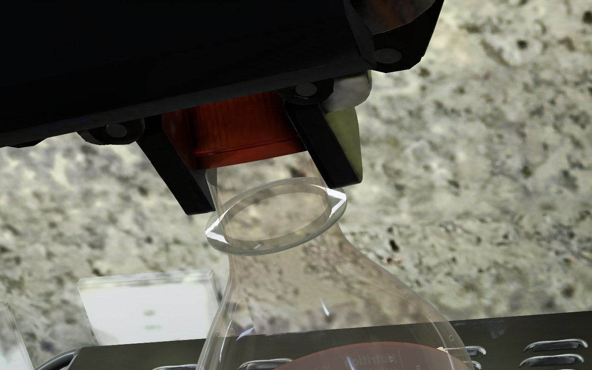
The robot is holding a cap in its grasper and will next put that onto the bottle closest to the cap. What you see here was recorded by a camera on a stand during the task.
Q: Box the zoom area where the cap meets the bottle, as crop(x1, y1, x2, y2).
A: crop(180, 50, 440, 310)
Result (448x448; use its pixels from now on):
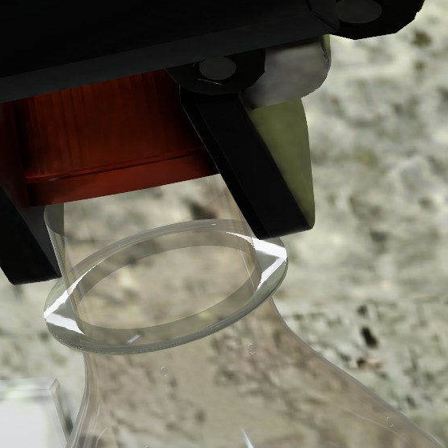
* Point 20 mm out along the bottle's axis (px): (123, 144)
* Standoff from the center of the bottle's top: 13.6 mm
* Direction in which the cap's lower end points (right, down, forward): [0.18, 0.98, 0.06]
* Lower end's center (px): (140, 184)
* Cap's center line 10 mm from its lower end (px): (126, 108)

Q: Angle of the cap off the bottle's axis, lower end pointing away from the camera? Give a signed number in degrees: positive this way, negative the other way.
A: -22.3

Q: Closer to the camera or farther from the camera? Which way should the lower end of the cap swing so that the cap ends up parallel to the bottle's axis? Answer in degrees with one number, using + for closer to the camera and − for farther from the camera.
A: -22.3

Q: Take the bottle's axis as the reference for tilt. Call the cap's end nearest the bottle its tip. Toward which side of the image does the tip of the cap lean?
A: Left

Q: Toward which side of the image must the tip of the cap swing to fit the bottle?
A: Right
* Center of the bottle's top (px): (163, 278)

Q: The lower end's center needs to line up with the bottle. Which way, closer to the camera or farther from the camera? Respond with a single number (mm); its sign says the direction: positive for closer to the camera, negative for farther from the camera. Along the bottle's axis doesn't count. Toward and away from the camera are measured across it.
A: +0.4

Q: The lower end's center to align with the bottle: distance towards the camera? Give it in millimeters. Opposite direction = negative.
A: +0.4
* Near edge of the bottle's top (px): (180, 334)
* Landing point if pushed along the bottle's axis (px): (168, 275)
